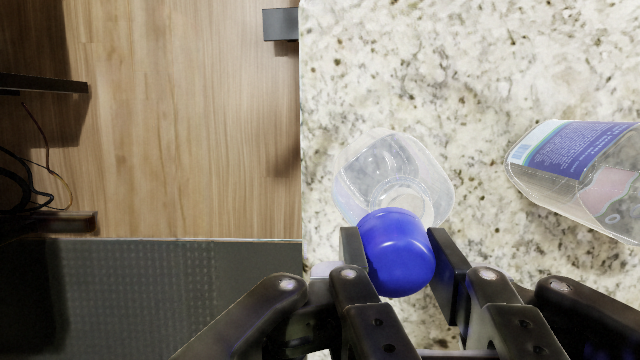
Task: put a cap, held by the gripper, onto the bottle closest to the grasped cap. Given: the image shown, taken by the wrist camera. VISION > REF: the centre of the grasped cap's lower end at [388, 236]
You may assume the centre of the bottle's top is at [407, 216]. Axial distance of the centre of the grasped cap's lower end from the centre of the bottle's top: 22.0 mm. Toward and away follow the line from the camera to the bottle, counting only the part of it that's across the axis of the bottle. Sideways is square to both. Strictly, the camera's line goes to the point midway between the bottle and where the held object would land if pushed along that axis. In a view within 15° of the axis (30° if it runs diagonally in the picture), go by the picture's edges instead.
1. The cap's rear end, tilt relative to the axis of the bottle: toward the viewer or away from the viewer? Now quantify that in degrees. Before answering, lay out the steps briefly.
If it were straight, the cap would be seen about 18° from end-on
It's seen about 38° from end-on
Its rear end leans 38 - 18 = 20° away from the viewer, so its leading end points toward the viewer
Answer: Away, 20°

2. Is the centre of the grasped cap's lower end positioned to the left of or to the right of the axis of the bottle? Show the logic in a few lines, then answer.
Leading end at [388, 236], bottle at [407, 216]
Gap along the axis ≈ 22.0 mm
Pushed straight on, it lands at [383, 223]
Its miss has a component of 24.7 px to the left
Scale that way ≈ 2.13 px/mm
Offset = 24.7 / 2.13 = 11.6 mm
Answer: Left

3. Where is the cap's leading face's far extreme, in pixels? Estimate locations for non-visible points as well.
[403, 261]

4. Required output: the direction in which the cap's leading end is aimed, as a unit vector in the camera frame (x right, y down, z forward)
[-0.01, -0.48, 0.87]
